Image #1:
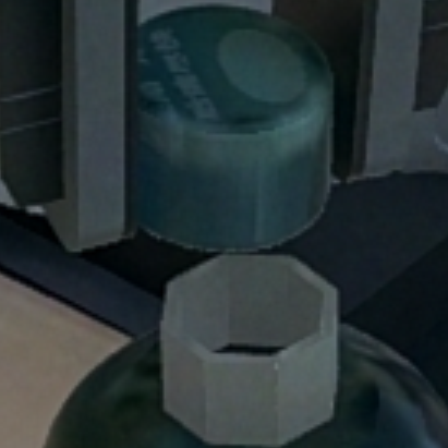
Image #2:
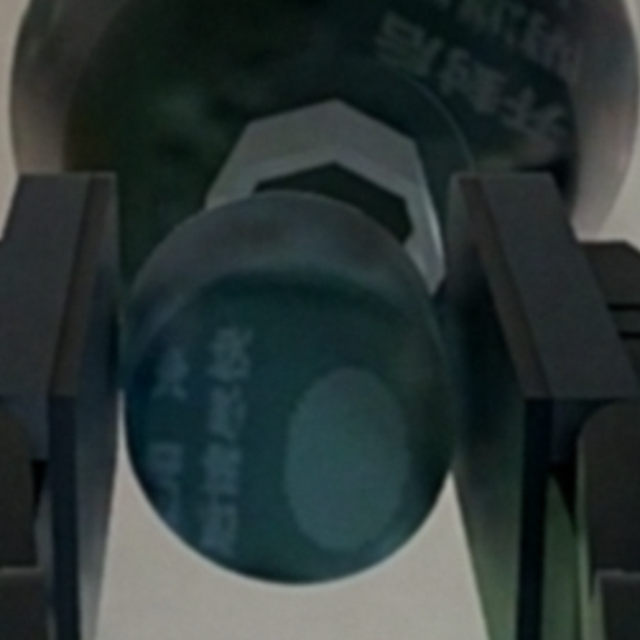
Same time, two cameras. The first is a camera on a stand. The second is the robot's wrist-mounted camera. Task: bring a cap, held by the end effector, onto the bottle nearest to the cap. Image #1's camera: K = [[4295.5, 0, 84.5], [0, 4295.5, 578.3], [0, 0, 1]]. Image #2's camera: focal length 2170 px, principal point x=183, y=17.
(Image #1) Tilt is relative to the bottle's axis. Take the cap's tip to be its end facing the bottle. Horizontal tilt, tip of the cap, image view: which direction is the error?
Left

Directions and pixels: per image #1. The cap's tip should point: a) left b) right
b

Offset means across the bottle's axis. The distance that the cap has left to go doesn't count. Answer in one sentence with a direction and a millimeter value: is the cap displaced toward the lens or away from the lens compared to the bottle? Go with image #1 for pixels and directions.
It is displaced 1 mm toward the lens.
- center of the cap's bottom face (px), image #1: x=218, y=186
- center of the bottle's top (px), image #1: x=249, y=308
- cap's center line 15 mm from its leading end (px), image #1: x=222, y=69
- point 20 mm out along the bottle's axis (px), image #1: x=245, y=161
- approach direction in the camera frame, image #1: [0.05, 0.73, 0.68]
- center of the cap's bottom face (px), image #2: x=281, y=345
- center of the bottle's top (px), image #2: x=322, y=258
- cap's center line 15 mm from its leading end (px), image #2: x=290, y=436
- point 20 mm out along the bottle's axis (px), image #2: x=323, y=358
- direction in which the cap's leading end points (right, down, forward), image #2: [0.00, -0.26, 0.97]
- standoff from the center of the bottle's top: 18 mm
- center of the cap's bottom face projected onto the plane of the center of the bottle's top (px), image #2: x=284, y=258
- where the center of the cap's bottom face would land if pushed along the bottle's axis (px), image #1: x=222, y=315

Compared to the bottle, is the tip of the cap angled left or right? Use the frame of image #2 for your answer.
Left.

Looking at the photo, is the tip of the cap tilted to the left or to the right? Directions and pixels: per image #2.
To the left.
